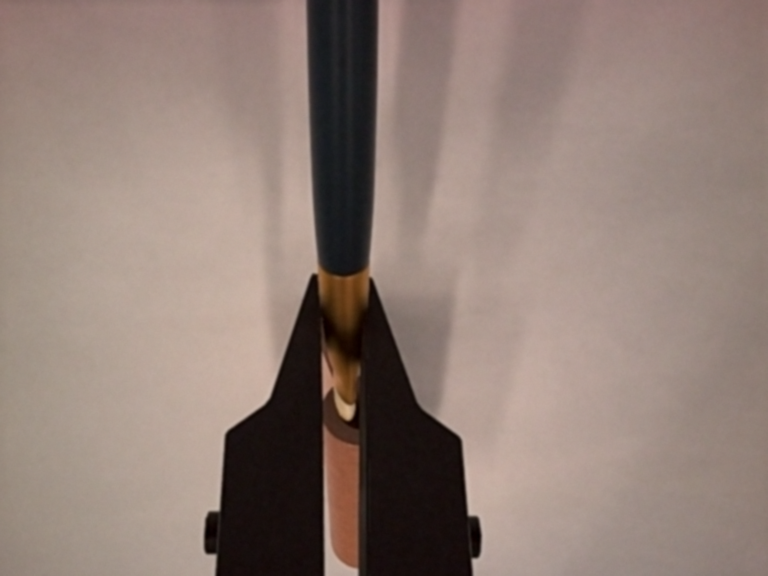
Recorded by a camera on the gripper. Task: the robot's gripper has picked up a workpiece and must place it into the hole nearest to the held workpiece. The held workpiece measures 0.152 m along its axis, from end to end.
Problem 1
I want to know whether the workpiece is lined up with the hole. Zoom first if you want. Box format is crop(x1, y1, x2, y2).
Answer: crop(210, 290, 420, 500)
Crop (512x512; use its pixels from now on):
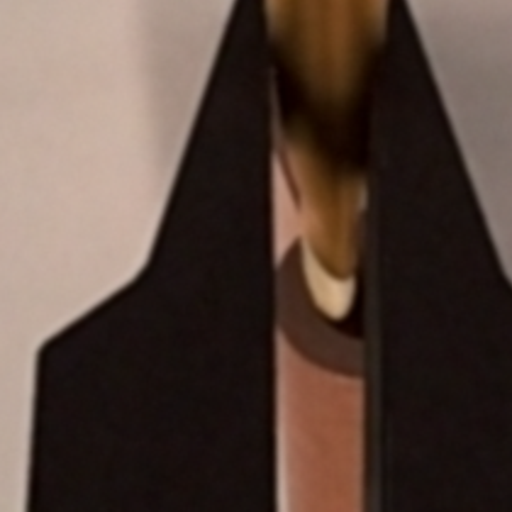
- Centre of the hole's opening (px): x=370, y=292
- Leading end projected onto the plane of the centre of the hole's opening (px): x=328, y=339
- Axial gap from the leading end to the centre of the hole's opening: 5.4 mm
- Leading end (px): x=327, y=302
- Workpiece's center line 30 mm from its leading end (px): x=326, y=63
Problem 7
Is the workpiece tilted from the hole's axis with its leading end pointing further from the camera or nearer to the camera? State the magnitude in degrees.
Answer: Further, 1°
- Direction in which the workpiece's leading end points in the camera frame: [-0.03, 0.61, 0.79]
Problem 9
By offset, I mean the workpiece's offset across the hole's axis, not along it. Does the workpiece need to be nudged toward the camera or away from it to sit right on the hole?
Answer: Away from it
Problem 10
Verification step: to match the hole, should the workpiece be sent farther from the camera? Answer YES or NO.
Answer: YES
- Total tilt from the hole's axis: 2°
